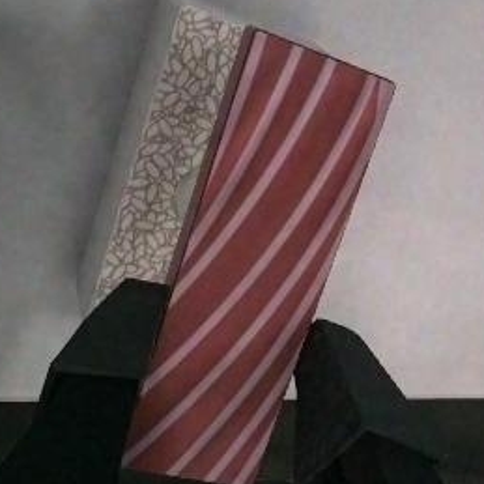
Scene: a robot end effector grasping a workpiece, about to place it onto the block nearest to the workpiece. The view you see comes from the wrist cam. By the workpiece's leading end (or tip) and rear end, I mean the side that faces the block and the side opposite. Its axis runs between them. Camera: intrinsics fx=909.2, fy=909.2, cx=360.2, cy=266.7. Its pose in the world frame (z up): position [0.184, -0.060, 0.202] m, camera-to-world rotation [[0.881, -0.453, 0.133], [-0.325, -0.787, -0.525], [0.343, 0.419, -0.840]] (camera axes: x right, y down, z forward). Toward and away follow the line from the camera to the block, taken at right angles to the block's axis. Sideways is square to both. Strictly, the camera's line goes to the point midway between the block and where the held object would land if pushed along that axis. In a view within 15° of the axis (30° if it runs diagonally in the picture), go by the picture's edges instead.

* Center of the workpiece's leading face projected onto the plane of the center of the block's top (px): (208,195)
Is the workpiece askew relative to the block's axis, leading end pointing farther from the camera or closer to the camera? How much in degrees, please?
9° farther
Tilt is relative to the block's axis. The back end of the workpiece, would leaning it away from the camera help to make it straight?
Yes
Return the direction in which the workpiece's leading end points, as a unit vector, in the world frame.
[0.02, -0.15, -0.99]
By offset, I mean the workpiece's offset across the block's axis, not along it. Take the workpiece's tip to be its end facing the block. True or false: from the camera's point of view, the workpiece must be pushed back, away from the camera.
True
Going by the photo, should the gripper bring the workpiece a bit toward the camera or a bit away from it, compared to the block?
A bit away from the camera, 1.8 mm.
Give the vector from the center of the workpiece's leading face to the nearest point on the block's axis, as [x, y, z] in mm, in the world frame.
[0.1, -1.8, 0.0]
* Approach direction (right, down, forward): [-0.34, -0.42, 0.84]
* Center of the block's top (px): (212,202)
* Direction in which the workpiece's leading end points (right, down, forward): [-0.27, -0.31, 0.91]
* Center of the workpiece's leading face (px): (245,260)
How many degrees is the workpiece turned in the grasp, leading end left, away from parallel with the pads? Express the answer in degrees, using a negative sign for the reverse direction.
-1
